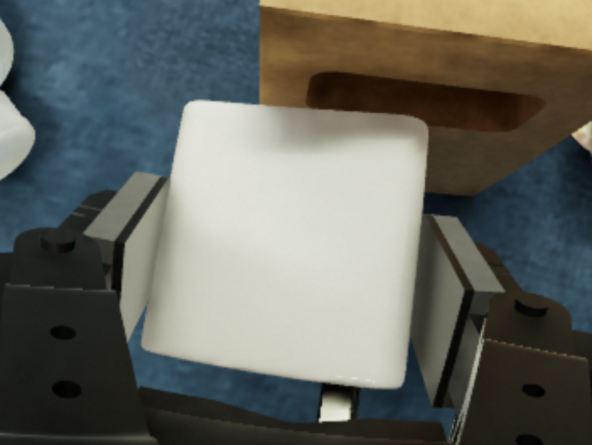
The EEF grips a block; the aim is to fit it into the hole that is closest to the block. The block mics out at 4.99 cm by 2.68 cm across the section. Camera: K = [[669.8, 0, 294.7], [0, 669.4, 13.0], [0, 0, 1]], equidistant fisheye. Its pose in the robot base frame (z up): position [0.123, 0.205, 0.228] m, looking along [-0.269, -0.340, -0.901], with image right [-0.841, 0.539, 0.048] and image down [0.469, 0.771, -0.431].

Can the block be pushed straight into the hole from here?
Not yet. Twist the block 13° clockwise, as seen from its tail end. Shift the block 23.9 mm right and 3.3 mm to the far side. Then guide it straight in.
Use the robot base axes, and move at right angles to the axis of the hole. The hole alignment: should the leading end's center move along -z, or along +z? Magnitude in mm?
-z, 0.3 mm
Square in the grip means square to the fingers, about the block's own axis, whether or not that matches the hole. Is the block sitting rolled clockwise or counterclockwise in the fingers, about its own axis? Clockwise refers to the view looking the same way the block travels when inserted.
counterclockwise
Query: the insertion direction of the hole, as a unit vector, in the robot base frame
[-0.64, -0.77, 0.00]
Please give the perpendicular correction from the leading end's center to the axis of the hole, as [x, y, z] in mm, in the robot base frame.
[-18.5, 15.4, -0.3]
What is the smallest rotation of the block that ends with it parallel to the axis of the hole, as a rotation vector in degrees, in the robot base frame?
[0, 0, 1]
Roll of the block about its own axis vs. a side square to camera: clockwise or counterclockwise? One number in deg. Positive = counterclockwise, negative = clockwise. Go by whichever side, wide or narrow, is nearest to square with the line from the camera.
11
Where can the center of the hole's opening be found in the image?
x=423, y=105
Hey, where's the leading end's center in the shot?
x=308, y=126
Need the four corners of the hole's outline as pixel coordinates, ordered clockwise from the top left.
x=312, y=68, x=555, y=97, x=510, y=134, x=303, y=109
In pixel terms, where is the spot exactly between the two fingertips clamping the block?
x=289, y=250
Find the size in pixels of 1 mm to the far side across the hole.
1.5
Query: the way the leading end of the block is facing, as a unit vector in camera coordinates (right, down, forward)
[0.13, -0.89, 0.43]
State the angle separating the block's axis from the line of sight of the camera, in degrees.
74°
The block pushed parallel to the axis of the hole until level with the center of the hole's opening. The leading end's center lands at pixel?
x=313, y=91
